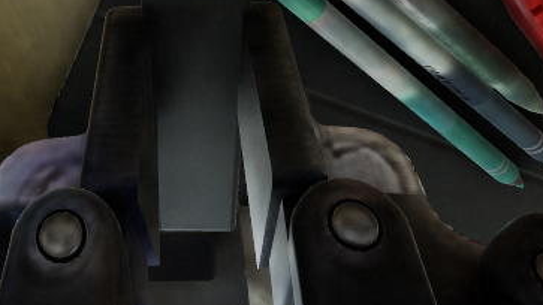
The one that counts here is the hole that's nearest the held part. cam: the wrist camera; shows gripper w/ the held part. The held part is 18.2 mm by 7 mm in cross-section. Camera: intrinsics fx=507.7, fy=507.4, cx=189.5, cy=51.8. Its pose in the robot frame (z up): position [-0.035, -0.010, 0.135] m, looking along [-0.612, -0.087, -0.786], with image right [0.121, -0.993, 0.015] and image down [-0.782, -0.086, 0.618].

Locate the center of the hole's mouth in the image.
(168, 256)

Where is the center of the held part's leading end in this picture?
(195, 221)

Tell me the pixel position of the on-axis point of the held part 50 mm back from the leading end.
(196, 37)

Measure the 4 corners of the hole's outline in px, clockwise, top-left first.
(122, 234), (215, 232), (218, 280), (117, 281)

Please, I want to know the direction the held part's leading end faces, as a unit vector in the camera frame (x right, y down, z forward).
[0.00, 0.83, 0.56]

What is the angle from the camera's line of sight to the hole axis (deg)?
30.0°

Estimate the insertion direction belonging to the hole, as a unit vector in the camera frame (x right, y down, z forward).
[0.01, 0.79, 0.62]

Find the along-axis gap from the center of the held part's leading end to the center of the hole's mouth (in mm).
12 mm

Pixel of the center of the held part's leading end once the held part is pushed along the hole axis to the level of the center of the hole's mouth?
(195, 249)

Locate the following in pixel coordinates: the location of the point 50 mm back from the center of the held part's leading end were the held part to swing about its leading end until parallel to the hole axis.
(195, 50)

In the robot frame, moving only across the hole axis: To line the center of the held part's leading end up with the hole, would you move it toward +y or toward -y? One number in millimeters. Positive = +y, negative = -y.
+7

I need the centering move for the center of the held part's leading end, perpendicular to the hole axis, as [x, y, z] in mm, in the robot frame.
[-0.8, 6.5, 1.8]

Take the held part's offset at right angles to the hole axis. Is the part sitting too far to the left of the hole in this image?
No

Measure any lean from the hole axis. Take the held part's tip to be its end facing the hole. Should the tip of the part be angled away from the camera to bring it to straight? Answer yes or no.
yes

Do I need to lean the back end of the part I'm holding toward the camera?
Yes.

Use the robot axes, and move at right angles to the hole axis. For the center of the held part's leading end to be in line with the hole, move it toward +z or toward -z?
+z

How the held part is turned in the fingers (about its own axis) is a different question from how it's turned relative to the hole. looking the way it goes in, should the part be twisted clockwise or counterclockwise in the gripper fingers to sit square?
counterclockwise

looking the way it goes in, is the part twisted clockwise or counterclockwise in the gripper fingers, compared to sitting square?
clockwise

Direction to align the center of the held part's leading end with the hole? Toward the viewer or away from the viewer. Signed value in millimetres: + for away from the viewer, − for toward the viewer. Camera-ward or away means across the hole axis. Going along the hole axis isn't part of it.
-2

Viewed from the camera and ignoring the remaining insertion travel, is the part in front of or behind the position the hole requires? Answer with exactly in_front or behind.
behind
